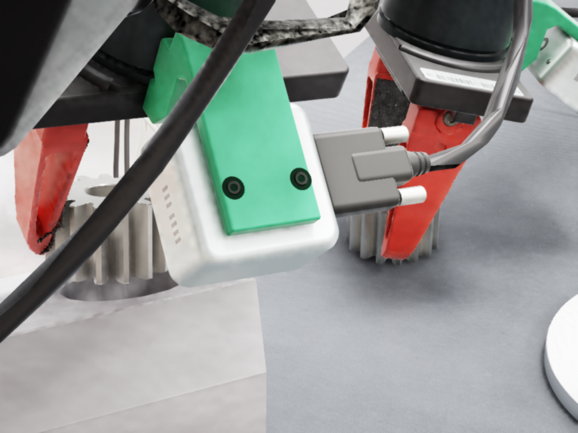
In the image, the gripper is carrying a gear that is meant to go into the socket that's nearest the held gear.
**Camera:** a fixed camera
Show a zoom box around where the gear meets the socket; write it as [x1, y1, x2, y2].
[0, 123, 310, 433]
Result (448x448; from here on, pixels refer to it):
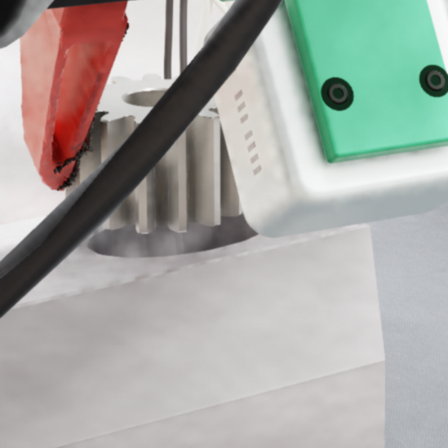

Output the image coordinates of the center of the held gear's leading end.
[157, 203]

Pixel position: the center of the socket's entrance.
[181, 231]

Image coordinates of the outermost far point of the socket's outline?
[177, 210]

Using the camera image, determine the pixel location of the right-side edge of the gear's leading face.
[248, 200]

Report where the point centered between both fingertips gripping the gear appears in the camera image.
[145, 141]

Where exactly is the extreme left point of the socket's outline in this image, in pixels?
[86, 244]

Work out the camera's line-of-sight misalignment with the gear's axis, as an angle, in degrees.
71°

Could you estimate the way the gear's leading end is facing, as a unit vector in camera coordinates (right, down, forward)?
[-0.02, 0.96, 0.29]

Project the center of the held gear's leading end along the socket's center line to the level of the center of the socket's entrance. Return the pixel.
[160, 227]

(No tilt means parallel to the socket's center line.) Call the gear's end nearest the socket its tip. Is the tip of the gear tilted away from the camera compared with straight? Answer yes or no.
yes

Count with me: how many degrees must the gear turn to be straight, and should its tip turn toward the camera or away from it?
6 degrees, toward the camera.

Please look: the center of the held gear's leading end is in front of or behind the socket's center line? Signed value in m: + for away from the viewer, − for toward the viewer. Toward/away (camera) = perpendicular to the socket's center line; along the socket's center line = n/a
0.0063

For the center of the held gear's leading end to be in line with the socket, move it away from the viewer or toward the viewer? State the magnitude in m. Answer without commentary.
Toward, 0.0063 m

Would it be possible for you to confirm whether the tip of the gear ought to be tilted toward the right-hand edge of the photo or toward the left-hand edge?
It ought to be tilted toward the right-hand edge.

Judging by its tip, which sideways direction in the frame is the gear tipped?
Left

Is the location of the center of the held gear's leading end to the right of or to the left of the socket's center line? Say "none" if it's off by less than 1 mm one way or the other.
Left
